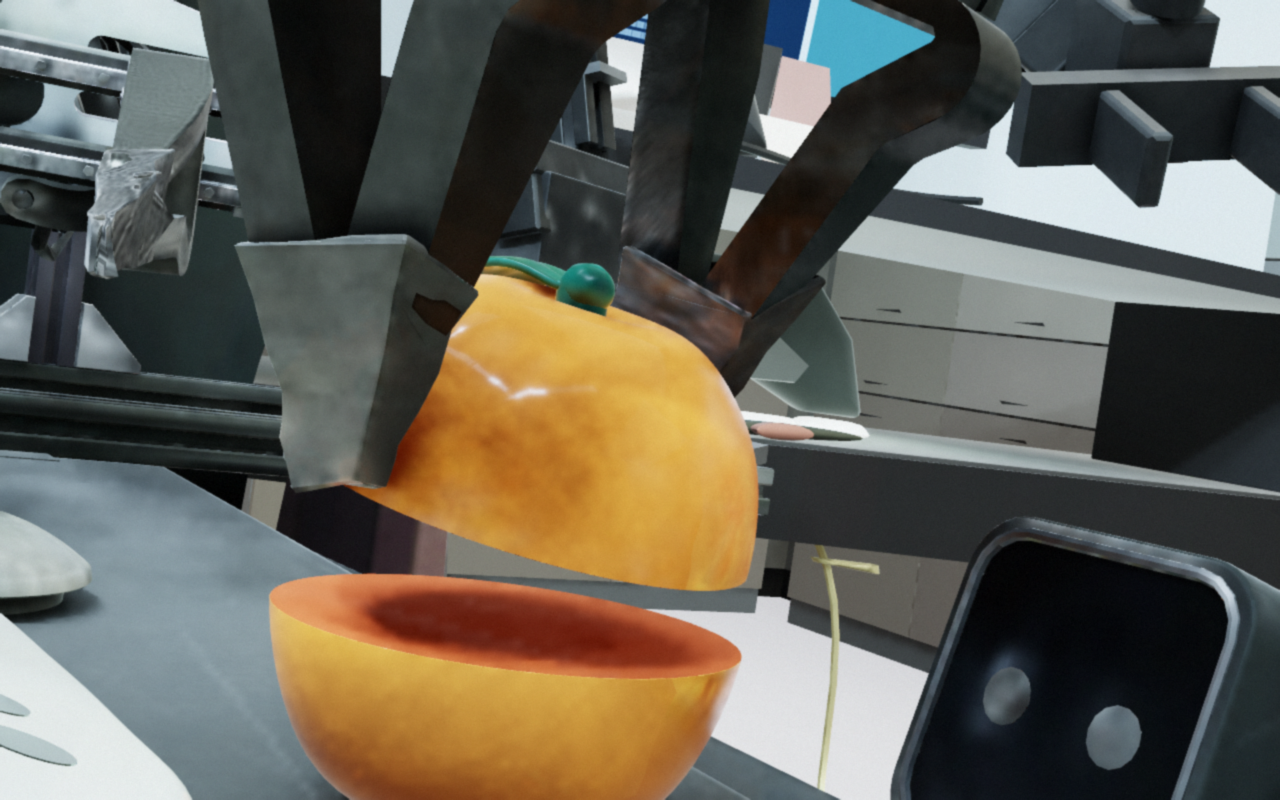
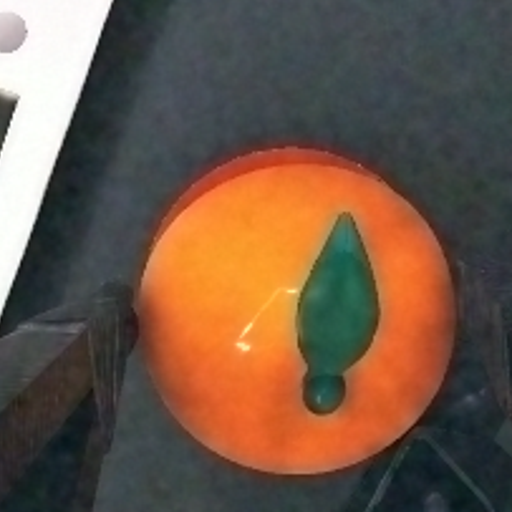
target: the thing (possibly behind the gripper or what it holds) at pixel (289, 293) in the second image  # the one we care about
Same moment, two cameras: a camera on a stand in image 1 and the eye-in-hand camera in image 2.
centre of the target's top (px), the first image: (508, 620)
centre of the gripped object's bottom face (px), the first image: (521, 508)
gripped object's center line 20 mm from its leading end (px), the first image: (568, 359)
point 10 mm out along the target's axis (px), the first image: (519, 543)
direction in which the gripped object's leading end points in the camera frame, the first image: [-0.31, 0.94, 0.12]
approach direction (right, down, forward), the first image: [-0.14, 0.99, 0.04]
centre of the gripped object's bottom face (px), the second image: (296, 312)
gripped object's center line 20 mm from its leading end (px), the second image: (309, 369)
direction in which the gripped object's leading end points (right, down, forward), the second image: [-0.11, -0.43, 0.90]
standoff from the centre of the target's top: 1.44 cm
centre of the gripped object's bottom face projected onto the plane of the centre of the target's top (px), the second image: (289, 291)
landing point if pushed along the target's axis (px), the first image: (505, 619)
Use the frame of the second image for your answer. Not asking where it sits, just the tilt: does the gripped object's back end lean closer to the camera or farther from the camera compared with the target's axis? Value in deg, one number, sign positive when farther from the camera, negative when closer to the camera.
+11
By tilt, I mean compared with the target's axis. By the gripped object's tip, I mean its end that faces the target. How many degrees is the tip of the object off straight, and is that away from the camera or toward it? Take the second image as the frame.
11°, toward the camera
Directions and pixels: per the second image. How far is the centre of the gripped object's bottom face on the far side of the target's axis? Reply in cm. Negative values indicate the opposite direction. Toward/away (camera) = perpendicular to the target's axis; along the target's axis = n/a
-0.04
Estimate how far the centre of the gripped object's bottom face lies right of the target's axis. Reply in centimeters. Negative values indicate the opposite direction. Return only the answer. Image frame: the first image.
-0.03
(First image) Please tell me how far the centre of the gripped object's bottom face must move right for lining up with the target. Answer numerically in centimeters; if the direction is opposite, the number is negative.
+0.03
